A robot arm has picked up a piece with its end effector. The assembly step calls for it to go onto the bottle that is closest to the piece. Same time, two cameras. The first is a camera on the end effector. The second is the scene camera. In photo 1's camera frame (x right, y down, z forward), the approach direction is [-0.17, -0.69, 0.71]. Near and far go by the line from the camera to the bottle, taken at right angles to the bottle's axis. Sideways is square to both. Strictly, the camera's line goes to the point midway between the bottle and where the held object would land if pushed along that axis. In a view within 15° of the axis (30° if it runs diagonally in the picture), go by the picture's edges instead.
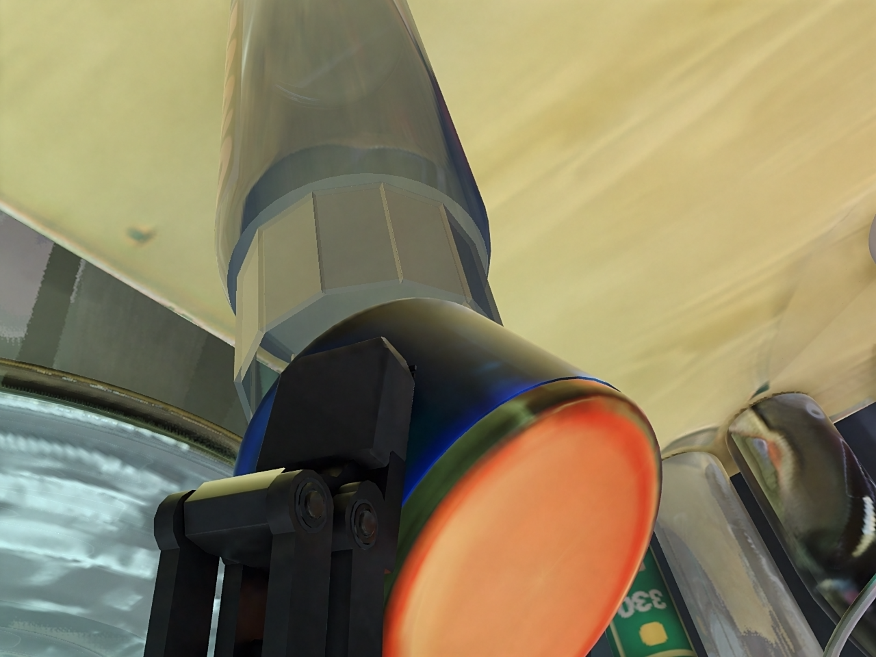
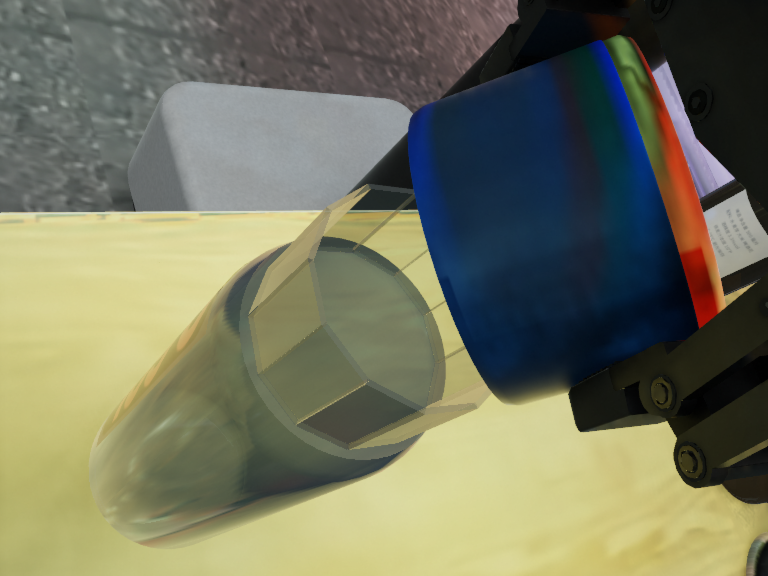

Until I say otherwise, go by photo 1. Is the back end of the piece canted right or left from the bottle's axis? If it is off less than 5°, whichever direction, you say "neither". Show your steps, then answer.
Leading end at (386, 454)
30 mm back along its center line: (493, 539)
If it were straight, that would be at (409, 604)
The difference has a component of 92.2 px right
At about 6.23 px/mm, that's 92.2 / 6.23 = 14.8 mm
Its back end leans asin(14.8 / 30) = 30° that way, so its leading end points left
Answer: right
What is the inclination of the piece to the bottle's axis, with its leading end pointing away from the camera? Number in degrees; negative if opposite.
15
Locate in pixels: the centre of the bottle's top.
(377, 384)
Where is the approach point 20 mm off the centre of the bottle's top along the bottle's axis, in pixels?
(389, 463)
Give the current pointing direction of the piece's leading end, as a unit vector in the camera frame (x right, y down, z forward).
[-0.62, -0.33, 0.71]
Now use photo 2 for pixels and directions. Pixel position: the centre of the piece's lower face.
(469, 256)
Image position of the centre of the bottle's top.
(421, 292)
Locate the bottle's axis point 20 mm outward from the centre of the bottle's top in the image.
(477, 253)
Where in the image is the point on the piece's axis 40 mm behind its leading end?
(671, 191)
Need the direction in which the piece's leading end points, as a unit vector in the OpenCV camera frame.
[-0.90, 0.29, 0.32]
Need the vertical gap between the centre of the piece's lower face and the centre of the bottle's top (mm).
17.9 mm
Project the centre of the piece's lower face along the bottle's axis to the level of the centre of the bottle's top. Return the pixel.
(420, 291)
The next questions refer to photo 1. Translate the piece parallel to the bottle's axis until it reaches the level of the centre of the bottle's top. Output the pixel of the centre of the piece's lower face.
(375, 384)
